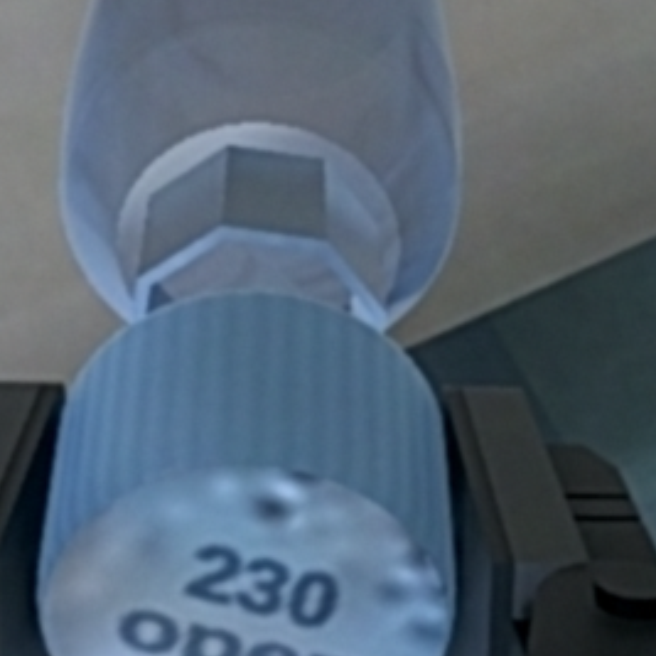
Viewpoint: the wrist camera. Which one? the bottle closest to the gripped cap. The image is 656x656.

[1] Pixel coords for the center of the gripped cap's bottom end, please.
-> (252, 446)
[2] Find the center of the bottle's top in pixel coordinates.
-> (254, 340)
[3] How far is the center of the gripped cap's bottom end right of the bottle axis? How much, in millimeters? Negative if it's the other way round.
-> 0.1
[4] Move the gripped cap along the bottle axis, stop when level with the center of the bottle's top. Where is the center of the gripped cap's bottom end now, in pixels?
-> (258, 263)
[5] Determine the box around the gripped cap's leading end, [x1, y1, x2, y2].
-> [60, 284, 444, 592]
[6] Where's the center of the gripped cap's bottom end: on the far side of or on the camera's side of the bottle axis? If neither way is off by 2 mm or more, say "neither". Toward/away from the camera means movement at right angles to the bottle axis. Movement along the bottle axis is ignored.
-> camera's side
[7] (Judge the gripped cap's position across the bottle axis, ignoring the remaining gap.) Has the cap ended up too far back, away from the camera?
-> No
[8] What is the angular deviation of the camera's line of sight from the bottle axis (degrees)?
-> 33
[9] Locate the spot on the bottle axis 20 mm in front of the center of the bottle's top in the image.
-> (250, 456)
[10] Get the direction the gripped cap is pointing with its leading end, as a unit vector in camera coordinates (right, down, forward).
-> [0.01, -0.46, 0.89]
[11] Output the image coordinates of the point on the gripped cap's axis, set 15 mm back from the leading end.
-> (247, 562)
